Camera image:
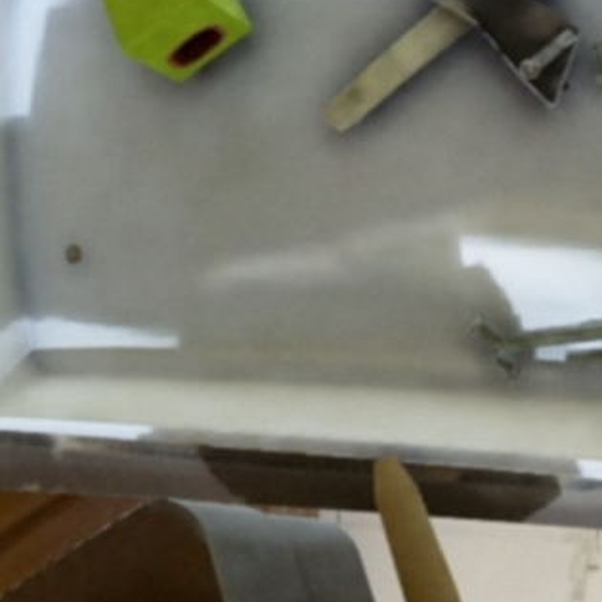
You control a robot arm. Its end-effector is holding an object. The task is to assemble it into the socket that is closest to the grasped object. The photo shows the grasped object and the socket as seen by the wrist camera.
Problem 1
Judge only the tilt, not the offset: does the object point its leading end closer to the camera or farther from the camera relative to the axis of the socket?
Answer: farther

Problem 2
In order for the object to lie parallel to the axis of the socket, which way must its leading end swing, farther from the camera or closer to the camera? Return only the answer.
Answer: closer

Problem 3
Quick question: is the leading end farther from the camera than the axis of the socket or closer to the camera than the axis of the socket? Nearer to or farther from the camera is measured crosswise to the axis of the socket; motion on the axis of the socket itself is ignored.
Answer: farther

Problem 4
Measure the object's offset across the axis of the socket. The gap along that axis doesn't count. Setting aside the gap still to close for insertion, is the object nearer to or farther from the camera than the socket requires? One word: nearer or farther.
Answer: farther
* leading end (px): (384, 460)
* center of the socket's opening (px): (196, 47)
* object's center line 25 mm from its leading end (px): (418, 560)
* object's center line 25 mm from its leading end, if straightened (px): (429, 556)
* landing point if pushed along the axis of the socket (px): (197, 55)
